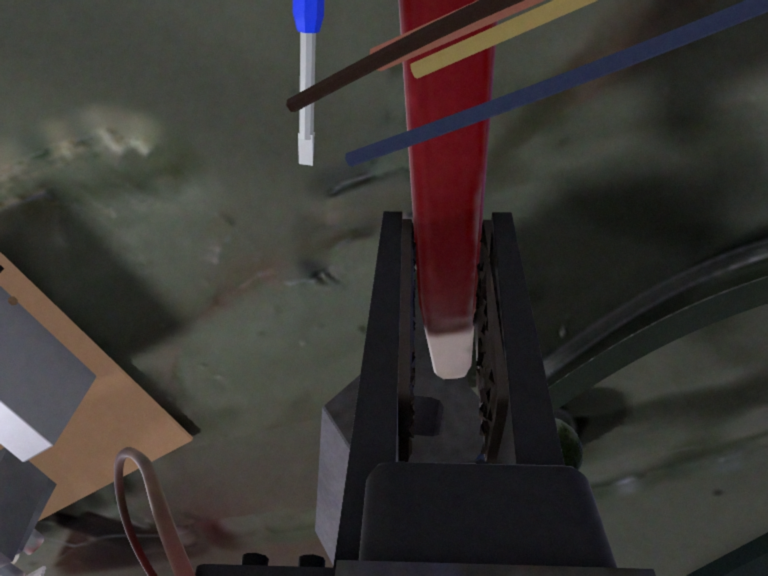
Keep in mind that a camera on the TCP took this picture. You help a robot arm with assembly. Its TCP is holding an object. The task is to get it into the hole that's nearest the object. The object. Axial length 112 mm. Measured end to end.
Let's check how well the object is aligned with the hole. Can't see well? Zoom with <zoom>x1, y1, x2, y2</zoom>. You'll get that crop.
<zoom>280, 156, 700, 576</zoom>
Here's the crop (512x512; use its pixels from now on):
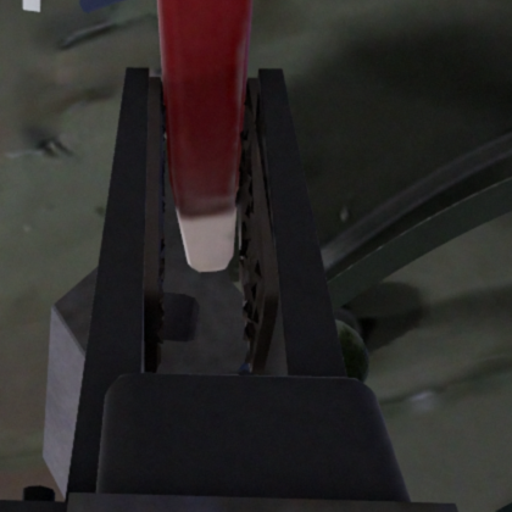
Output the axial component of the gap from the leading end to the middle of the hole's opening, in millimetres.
17.2 mm
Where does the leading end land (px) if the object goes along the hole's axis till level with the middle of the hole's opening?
(196, 321)
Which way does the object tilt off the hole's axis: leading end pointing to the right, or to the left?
right
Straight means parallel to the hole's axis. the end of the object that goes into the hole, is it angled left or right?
right
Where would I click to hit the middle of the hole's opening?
(163, 315)
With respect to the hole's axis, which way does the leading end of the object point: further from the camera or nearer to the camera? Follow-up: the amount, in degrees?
further, 2°
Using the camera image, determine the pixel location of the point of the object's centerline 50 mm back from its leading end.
(203, 24)
